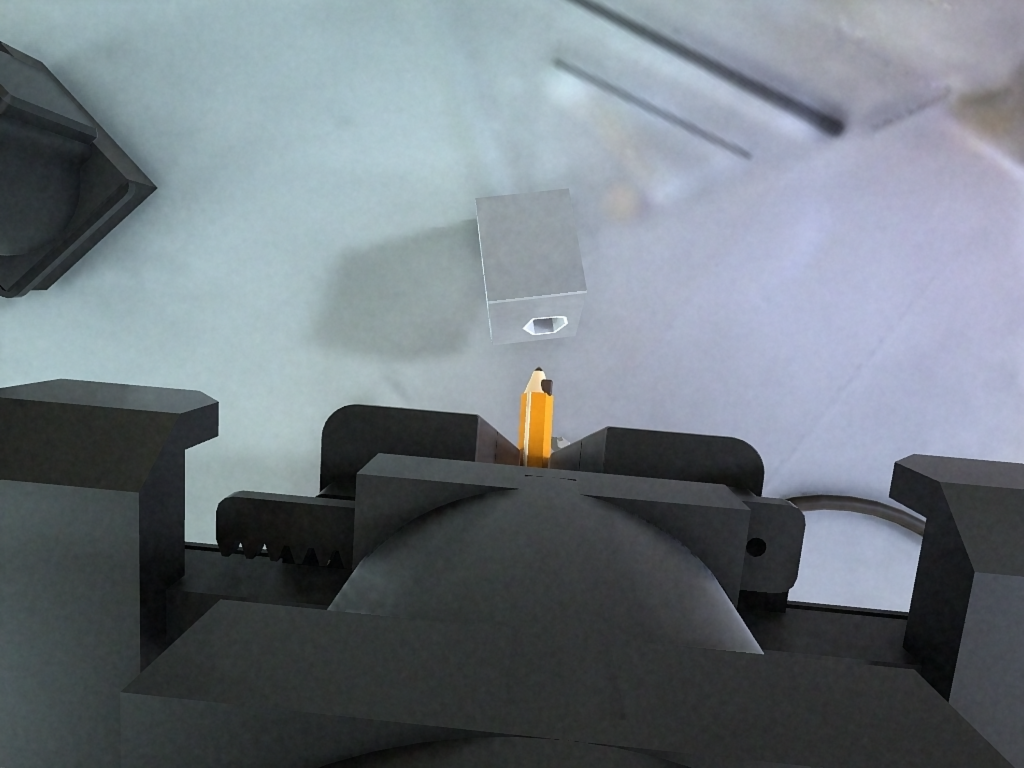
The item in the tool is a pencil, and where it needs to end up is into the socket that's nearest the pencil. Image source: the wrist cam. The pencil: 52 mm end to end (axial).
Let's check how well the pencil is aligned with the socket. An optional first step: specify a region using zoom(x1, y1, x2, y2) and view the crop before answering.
zoom(410, 270, 630, 490)
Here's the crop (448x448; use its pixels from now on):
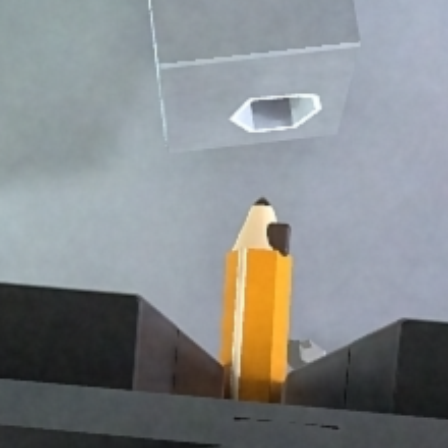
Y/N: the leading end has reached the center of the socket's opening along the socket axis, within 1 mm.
no
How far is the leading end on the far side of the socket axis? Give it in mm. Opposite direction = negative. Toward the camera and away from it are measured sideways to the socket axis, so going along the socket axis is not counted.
-5.0
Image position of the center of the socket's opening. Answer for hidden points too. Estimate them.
(276, 112)
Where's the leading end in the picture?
(263, 192)
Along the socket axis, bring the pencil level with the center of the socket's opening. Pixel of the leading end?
(250, 104)
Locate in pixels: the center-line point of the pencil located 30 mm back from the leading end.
(252, 384)
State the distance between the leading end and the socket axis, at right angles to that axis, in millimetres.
6.4 mm
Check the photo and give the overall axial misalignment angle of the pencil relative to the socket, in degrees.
12 deg
